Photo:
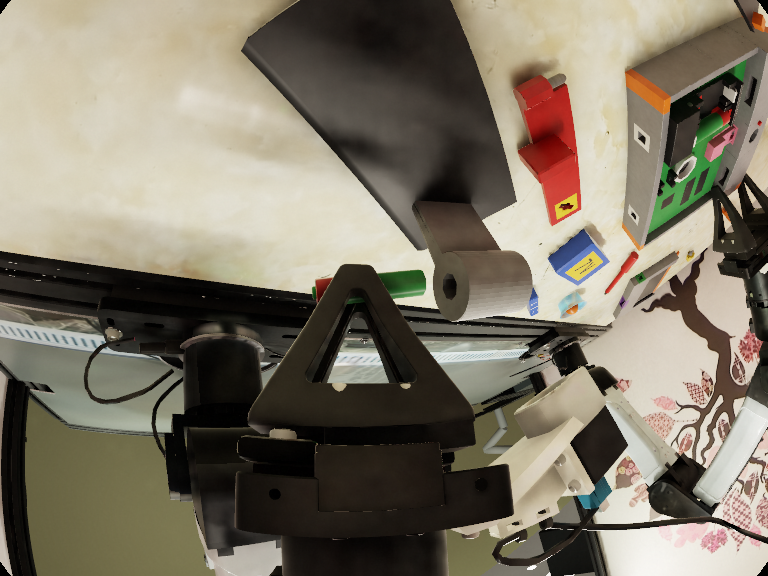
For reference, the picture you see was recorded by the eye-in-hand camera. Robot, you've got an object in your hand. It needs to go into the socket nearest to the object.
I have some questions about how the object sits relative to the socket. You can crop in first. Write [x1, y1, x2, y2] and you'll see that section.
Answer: [370, 240, 470, 340]
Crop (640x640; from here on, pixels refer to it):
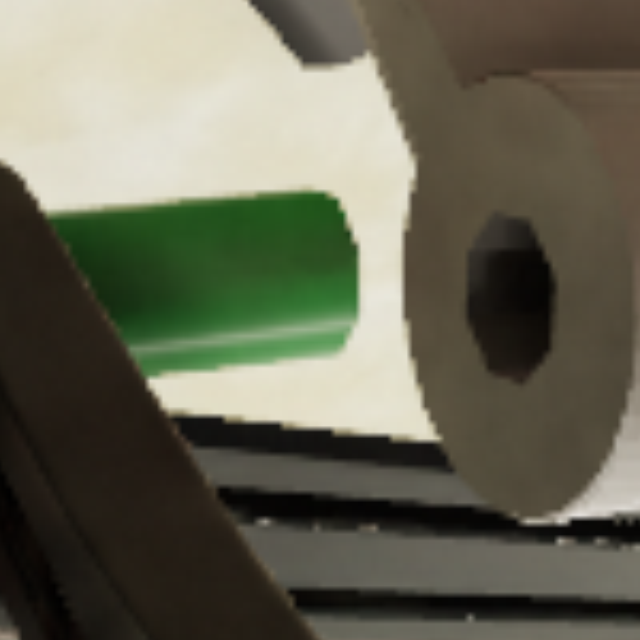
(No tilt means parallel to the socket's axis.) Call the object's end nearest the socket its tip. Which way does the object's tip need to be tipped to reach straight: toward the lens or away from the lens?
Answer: Away from the lens, by 6°.
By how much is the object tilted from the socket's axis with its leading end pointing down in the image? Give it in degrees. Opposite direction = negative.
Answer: -1
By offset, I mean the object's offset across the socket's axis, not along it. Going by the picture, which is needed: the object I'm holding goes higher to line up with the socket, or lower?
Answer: lower
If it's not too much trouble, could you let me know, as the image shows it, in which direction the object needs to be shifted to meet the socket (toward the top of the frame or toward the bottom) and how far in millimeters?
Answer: Toward the bottom of the frame, 3.1 mm
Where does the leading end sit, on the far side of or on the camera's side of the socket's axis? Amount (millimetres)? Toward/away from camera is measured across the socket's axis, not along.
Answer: 0.8 mm to the camera's side
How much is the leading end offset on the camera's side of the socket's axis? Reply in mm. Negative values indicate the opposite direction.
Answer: +0.8
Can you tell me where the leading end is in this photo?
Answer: (333,270)
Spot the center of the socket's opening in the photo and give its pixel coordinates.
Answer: (508,298)
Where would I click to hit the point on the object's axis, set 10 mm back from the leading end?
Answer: (206,283)
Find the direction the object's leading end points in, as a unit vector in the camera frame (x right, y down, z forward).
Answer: [0.97, -0.10, 0.24]
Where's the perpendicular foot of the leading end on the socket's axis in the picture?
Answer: (331,312)
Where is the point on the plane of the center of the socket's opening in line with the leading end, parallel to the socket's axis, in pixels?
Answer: (511,258)
